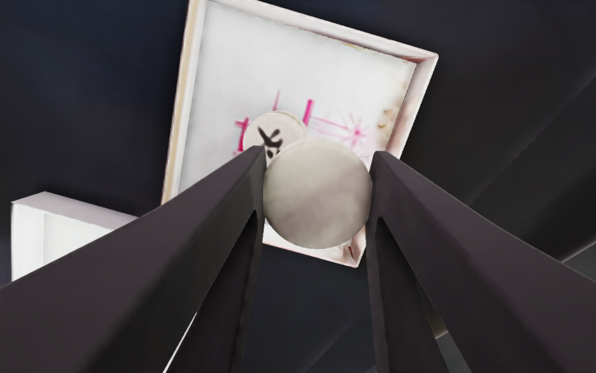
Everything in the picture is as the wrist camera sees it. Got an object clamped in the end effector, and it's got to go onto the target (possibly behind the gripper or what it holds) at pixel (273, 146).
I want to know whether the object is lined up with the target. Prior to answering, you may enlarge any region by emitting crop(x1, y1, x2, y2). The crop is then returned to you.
crop(180, 20, 440, 280)
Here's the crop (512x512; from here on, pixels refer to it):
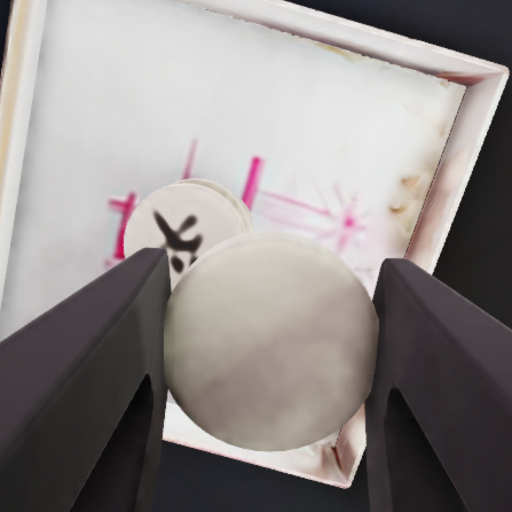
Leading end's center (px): (268, 328)
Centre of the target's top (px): (183, 249)
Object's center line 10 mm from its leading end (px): (268, 351)
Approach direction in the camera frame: [0.05, -0.28, 0.96]
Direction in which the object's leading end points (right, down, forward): [0.06, -0.27, 0.96]

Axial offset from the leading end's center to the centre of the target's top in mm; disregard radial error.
Hard to tell when looking along the axis: probably 43 to 56 mm. A look from the side would settle it.
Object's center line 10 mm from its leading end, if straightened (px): (269, 352)

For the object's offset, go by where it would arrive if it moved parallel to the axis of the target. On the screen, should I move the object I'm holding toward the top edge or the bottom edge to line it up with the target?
top

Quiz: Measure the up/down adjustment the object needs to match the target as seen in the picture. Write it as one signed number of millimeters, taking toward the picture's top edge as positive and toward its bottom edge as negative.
+3.9 mm

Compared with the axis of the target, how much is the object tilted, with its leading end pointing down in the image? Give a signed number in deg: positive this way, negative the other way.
1

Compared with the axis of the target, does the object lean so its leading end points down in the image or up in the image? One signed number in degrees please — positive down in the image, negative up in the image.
1
